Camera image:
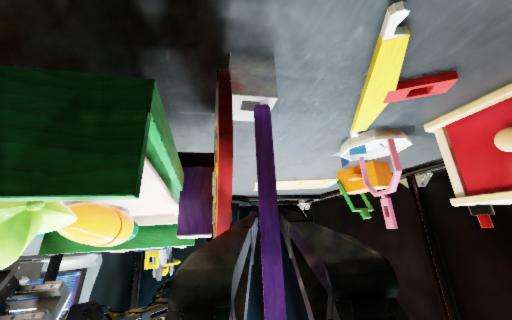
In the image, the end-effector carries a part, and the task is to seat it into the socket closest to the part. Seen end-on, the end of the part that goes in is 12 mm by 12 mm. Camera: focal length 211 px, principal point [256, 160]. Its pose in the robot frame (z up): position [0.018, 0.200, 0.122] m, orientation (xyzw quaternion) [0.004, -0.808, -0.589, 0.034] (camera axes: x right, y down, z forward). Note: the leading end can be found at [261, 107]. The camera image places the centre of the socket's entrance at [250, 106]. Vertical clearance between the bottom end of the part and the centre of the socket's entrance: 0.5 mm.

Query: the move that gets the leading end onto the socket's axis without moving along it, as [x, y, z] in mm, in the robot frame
[8.7, -1.0, 0.0]
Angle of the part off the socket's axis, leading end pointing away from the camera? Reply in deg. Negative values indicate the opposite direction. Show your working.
If it were straight, the part would be seen about 58° from end-on
It's seen about 61° from end-on
Its rear end leans 61 - 58 = 3° further from the camera, so its leading end points nearer to the camera
So: -3
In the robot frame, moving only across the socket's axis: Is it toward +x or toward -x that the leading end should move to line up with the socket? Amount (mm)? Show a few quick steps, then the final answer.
Move to the right ≈ -8.6 mm, along [-1.00, -0.08, 0.00]
Move further from the camera ≈ -1.7 mm, along [-0.08, 1.00, 0.00]
x: -8.6 × -1.0 + -1.7 × -0.08 = 8.7 mm
So: 8.7 mm +x
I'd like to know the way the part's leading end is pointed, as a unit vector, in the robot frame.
[0.00, -0.04, -1.00]
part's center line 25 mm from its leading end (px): [263, 138]
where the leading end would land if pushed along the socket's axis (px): [261, 106]
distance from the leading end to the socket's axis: 8.8 mm
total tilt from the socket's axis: 2°
